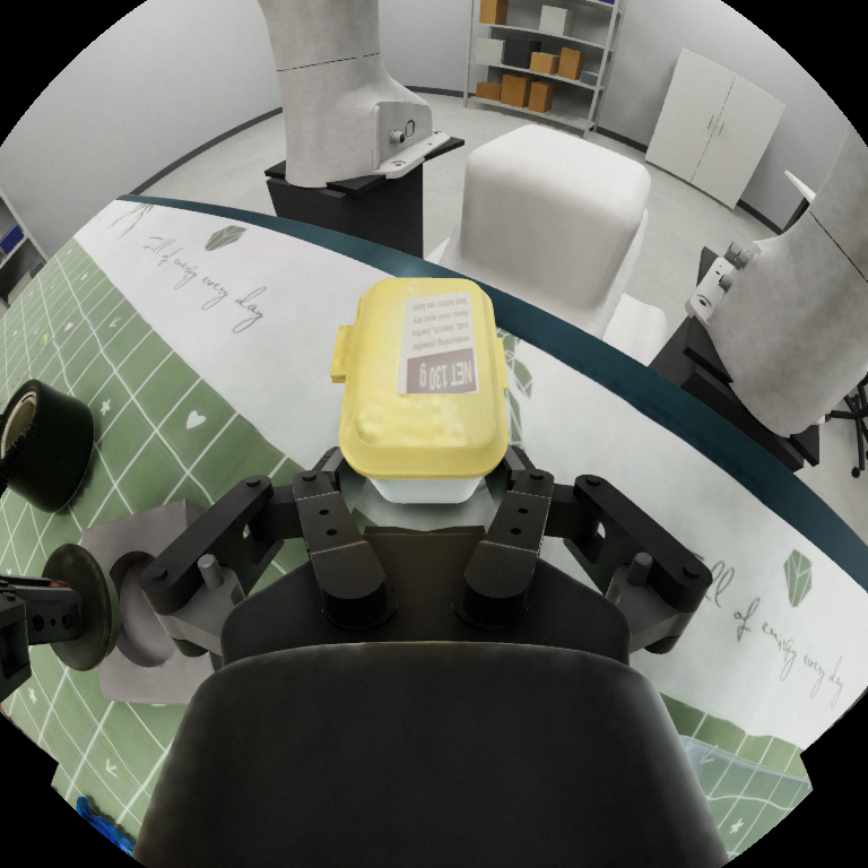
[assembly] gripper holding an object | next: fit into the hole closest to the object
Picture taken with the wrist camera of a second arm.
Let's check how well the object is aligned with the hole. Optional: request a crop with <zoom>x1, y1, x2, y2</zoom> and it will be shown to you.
<zoom>0, 480, 240, 720</zoom>
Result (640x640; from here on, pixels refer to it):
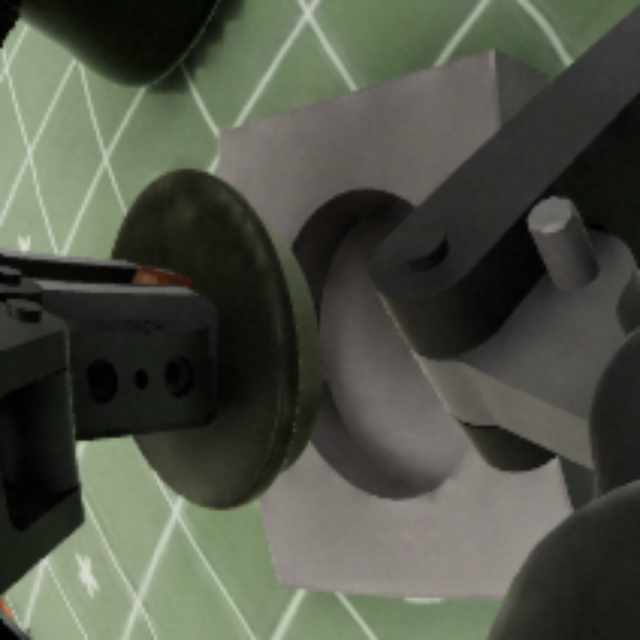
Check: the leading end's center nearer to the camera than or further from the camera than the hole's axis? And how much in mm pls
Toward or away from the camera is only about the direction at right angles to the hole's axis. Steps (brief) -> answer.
Leading end at (238, 343), hole at (369, 343)
Gap along the axis ≈ 27.9 mm
Pushed straight in, it lands at (338, 350)
Its miss has a component of 31.7 px further from the camera
Scale that way ≈ 3.17 px/mm
Offset = 31.7 / 3.17 = 10.0 mm
Final answer: Further, 10.0 mm
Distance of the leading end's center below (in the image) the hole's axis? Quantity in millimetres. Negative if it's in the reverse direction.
1.8
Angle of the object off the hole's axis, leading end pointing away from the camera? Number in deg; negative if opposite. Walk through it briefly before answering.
If it were straight, the object would be seen about 53° from end-on
It's seen about 50° from end-on
Its rear end leans 53 - 50 = 3° nearer to the camera, so its leading end points further from the camera
Final answer: 3
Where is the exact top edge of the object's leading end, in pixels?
(235, 209)
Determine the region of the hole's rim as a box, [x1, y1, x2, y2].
[275, 188, 483, 499]
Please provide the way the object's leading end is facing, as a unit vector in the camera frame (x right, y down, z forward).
[-0.06, 0.43, 0.90]
